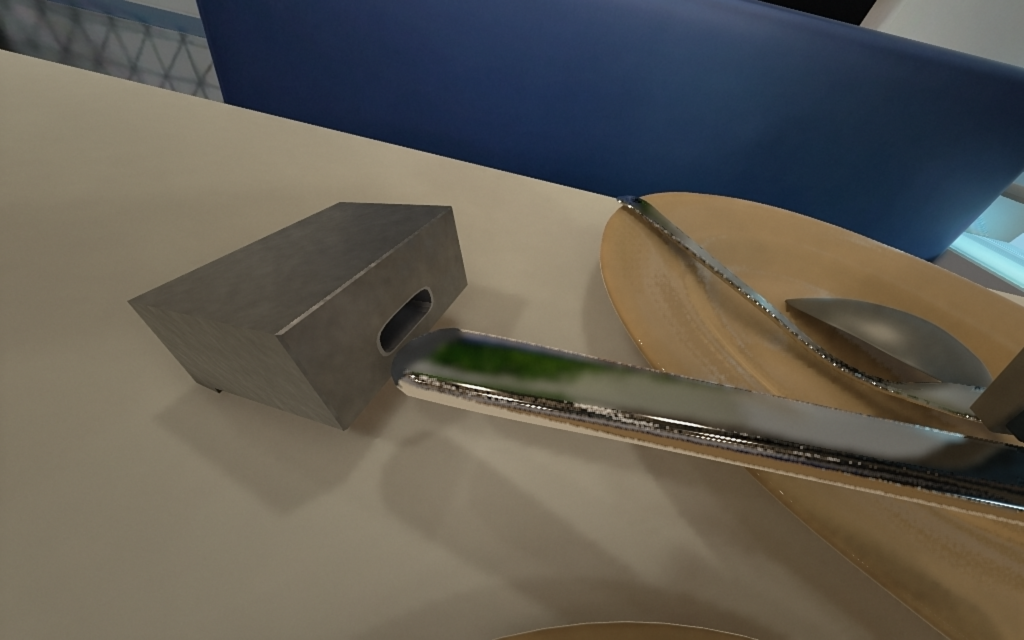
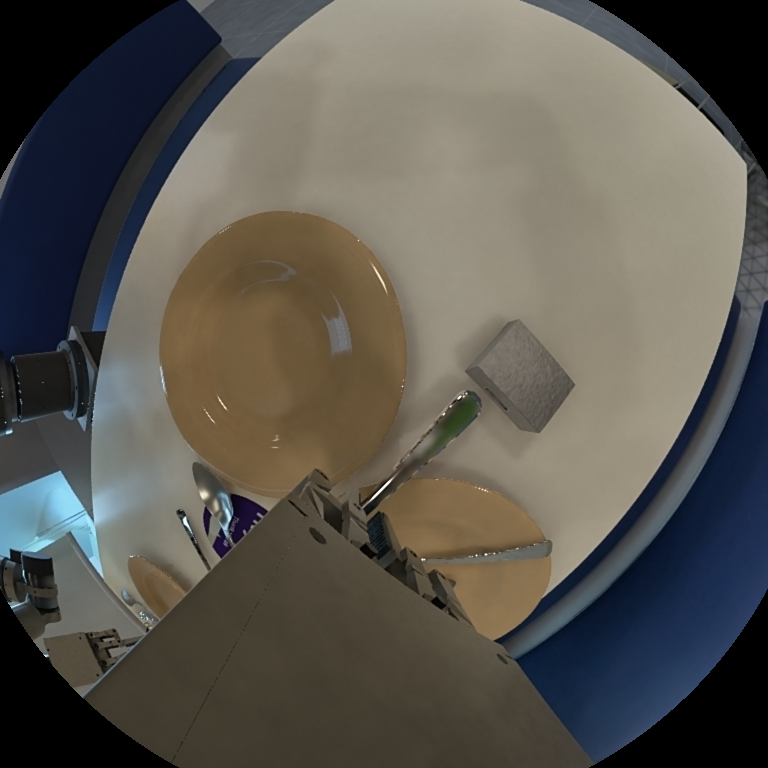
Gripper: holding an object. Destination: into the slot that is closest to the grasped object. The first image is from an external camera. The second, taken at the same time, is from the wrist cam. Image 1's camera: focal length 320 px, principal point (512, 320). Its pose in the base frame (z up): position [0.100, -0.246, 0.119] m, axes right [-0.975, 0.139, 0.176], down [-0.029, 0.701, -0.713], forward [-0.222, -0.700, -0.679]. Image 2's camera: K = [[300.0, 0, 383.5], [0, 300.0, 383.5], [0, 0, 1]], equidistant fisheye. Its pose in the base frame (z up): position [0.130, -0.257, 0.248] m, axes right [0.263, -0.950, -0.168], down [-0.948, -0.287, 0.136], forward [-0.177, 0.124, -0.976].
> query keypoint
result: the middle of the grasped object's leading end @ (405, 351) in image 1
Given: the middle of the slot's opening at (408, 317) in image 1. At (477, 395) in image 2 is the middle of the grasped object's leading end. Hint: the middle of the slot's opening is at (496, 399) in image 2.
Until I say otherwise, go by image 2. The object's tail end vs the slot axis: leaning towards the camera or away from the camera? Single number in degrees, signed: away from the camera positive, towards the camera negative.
-1
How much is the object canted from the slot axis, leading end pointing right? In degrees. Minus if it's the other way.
1
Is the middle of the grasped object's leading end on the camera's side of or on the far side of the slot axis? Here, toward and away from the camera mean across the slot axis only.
Camera's side
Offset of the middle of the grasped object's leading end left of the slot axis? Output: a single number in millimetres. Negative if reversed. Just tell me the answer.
11.1
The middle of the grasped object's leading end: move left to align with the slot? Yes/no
No
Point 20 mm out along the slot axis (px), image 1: (481, 330)
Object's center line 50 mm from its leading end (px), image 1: (667, 408)
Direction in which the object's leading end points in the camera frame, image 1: [-0.93, -0.15, 0.33]
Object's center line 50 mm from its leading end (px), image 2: (420, 454)
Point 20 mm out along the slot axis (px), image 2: (476, 422)
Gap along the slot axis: 8.1 mm
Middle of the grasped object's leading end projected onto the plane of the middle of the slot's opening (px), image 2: (485, 386)
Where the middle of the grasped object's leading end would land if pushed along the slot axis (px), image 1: (374, 345)
